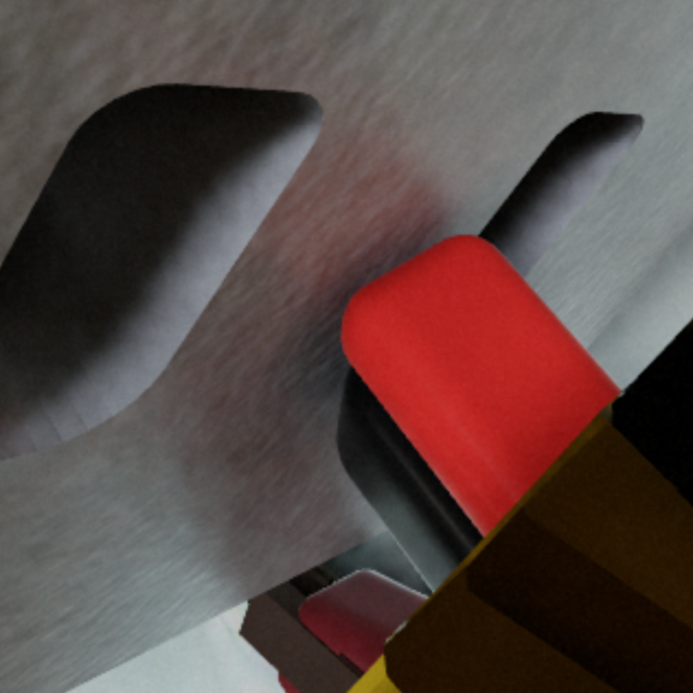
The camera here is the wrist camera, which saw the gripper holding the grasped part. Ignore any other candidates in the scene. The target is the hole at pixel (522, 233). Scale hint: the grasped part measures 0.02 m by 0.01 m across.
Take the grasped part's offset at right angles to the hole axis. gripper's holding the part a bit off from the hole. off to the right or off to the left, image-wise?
to the left
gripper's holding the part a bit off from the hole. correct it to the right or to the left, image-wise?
to the right
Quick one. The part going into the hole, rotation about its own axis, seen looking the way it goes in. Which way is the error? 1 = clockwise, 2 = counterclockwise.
2
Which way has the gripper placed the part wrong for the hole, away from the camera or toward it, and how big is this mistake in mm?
Toward the camera, 3.9 mm.
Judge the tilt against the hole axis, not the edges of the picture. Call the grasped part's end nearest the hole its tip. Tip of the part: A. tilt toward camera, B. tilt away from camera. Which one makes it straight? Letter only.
B
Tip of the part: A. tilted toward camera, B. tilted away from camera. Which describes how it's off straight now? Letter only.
A
